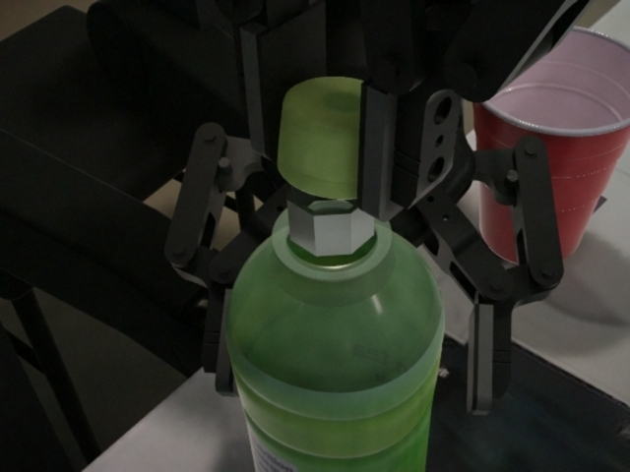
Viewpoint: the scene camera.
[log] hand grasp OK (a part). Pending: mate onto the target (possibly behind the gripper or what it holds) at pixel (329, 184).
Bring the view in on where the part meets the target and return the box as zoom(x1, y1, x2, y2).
zoom(260, 90, 440, 270)
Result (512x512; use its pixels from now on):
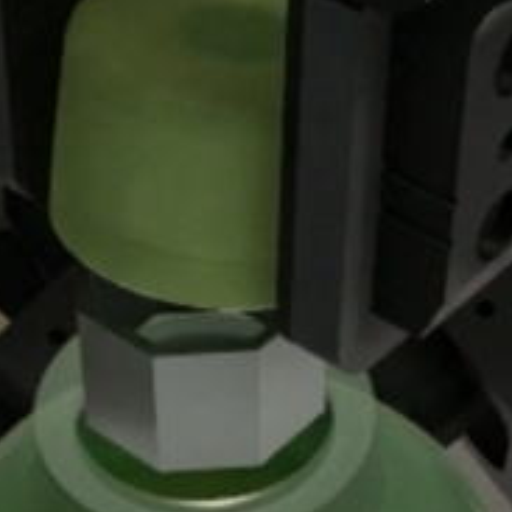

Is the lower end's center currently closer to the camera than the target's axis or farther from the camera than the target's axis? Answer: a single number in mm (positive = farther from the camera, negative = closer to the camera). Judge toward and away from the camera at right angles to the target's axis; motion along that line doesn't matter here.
-1.4

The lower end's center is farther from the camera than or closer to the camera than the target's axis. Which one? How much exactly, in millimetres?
closer, 1.4 mm

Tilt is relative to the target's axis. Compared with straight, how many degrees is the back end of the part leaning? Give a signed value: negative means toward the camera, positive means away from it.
+9°

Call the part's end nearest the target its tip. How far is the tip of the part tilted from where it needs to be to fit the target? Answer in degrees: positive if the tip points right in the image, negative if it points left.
-7°

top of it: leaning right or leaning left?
right
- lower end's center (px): (215, 215)
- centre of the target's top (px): (198, 267)
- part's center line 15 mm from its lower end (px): (233, 64)
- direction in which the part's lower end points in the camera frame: [-0.09, 0.80, 0.60]
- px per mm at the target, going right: 11.1
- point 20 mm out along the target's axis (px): (191, 92)
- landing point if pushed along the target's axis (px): (217, 277)
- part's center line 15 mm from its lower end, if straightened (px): (210, 79)
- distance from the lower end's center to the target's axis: 2.2 mm
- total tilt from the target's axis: 12°
